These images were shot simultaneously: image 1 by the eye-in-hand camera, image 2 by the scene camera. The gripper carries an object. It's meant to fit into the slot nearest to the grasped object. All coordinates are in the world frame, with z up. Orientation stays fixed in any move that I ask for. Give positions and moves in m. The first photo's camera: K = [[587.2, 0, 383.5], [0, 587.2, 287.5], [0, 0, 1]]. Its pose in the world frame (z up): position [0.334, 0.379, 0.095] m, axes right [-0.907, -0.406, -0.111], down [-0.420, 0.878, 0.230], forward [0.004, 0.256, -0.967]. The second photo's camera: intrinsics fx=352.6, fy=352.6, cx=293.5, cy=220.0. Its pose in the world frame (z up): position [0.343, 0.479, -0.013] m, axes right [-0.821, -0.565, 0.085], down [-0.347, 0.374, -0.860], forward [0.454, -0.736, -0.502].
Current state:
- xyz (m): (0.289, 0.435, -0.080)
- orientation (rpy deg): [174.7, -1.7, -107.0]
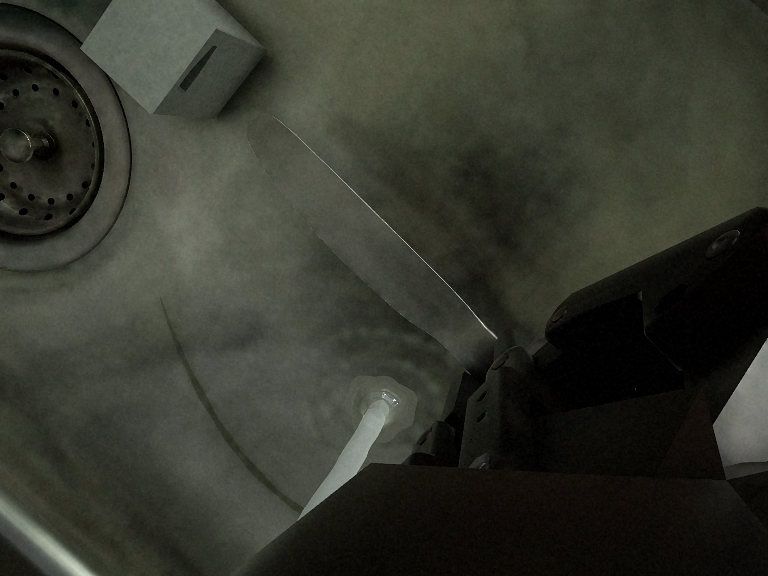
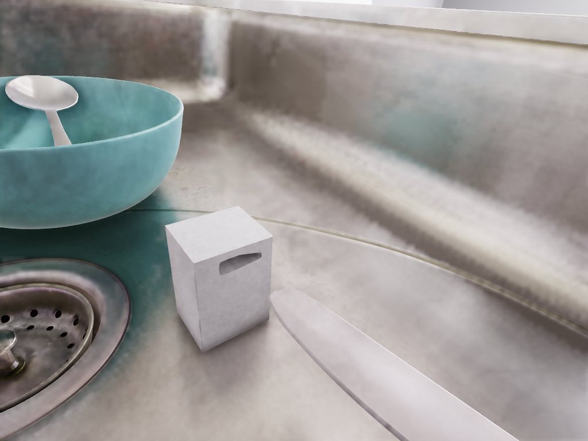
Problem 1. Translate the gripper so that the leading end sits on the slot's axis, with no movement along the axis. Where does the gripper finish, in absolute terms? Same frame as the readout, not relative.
(0.289, 0.435, -0.082)
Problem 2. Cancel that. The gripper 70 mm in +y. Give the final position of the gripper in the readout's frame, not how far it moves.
(0.289, 0.505, -0.080)
